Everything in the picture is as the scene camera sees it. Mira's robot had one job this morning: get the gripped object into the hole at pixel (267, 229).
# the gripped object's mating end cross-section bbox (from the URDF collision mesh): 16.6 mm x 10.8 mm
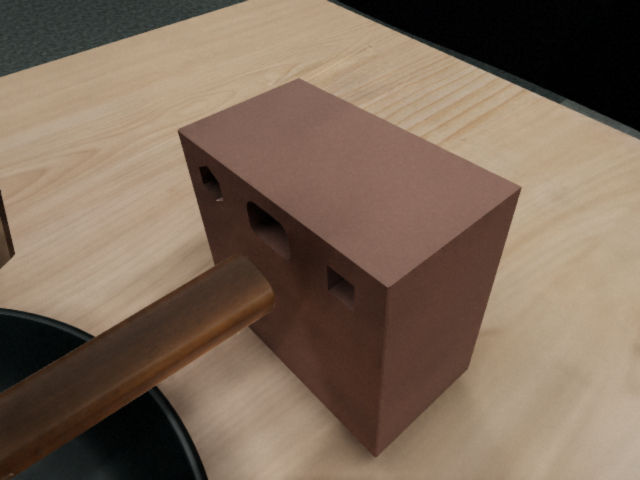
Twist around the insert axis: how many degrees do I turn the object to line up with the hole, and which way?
17°, counterclockwise
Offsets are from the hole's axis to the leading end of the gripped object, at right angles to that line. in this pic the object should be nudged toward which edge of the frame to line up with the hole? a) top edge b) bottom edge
a
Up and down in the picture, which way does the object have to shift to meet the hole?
Up
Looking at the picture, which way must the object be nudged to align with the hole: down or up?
Up
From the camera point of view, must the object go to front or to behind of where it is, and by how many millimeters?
To behind, 7.2 mm
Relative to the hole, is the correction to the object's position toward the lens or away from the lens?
Away from the lens
